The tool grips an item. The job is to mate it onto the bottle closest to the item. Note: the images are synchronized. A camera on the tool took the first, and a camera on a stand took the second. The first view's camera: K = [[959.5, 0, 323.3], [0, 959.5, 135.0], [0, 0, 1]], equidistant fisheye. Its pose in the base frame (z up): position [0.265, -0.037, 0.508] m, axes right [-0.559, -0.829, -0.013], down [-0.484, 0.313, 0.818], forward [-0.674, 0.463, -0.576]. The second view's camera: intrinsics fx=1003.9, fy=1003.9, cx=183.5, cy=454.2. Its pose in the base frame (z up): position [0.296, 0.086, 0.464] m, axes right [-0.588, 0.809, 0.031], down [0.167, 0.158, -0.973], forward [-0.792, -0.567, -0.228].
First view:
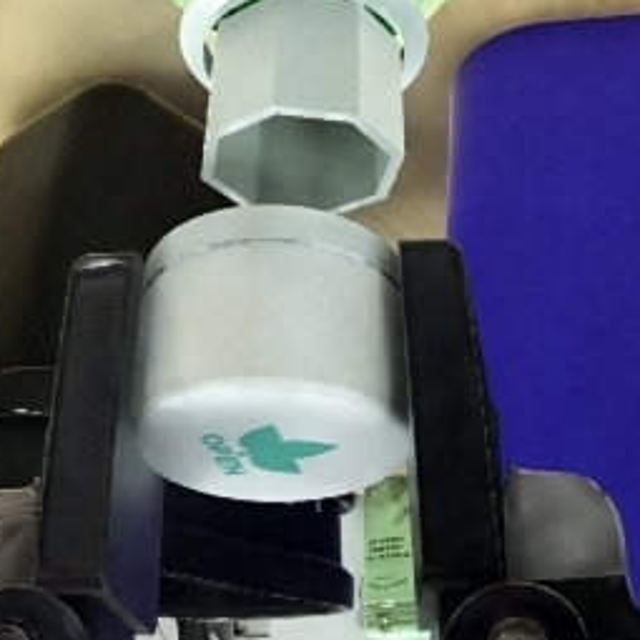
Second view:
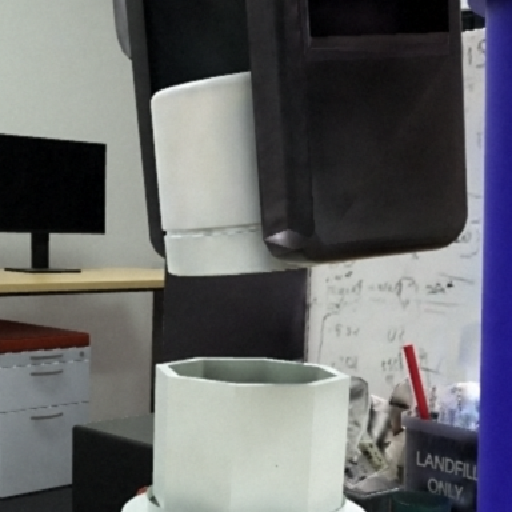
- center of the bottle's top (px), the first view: (299, 167)
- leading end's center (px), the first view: (275, 285)
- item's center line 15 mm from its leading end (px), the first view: (272, 402)
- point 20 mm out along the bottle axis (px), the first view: (294, 322)
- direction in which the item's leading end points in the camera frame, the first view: [-0.01, -0.73, 0.68]
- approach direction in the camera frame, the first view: [0.01, -0.82, 0.58]
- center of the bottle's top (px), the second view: (251, 370)
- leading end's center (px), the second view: (289, 259)
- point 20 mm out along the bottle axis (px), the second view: (259, 207)
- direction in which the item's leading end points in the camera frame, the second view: [0.11, 0.96, 0.25]
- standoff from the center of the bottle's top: 13.9 mm
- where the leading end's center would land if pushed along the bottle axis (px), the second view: (283, 373)
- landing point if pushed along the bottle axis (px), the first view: (279, 181)

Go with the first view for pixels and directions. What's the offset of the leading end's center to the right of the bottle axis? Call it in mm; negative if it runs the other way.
-2.3

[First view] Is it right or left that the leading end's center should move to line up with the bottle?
right

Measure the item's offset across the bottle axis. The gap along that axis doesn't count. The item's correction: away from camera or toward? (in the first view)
Toward the camera.

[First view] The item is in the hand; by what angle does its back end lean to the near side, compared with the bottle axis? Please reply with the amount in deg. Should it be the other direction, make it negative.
+8

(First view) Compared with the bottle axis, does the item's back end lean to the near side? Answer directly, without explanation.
yes

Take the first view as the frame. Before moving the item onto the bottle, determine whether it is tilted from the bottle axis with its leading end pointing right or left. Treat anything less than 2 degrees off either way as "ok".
ok

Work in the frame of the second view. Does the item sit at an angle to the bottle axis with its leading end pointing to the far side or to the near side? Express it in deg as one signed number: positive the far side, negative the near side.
+2
